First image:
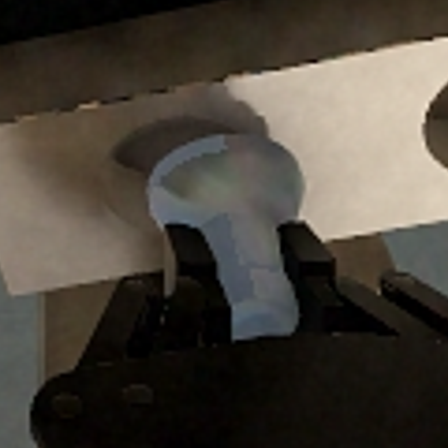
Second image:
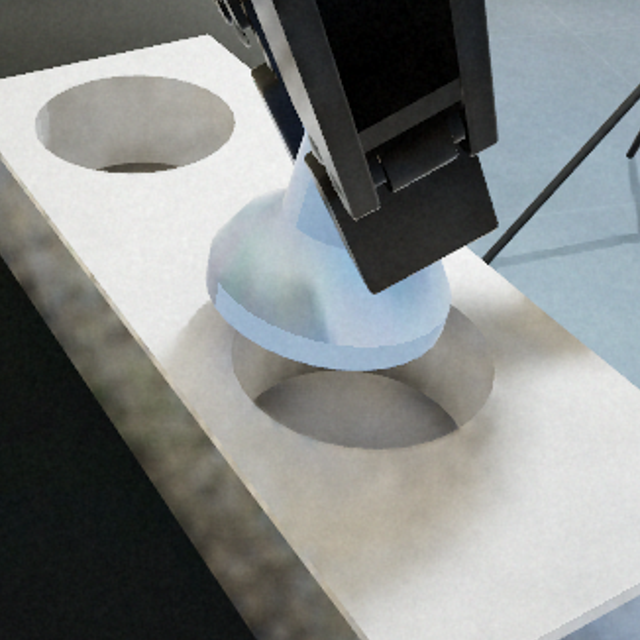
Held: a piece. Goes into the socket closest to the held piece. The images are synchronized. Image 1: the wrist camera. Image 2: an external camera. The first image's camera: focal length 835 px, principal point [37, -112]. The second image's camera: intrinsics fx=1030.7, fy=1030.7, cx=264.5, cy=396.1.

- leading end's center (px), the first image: [223, 183]
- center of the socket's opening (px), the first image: [178, 178]
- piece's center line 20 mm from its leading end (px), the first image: [242, 265]
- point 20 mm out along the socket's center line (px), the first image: [193, 248]
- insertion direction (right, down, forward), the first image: [-0.01, -0.44, 0.90]
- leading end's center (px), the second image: [325, 292]
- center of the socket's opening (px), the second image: [362, 354]
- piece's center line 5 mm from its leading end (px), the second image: [333, 263]
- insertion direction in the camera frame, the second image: [-0.03, 0.73, 0.69]
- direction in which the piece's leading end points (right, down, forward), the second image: [-0.17, 0.75, 0.64]
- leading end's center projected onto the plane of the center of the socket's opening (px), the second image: [323, 316]
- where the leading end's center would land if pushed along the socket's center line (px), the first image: [219, 169]
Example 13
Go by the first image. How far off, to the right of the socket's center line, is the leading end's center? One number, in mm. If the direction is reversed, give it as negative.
10
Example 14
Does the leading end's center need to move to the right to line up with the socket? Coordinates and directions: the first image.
no
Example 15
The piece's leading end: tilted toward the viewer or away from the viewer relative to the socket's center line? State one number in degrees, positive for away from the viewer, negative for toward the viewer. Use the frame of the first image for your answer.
-8
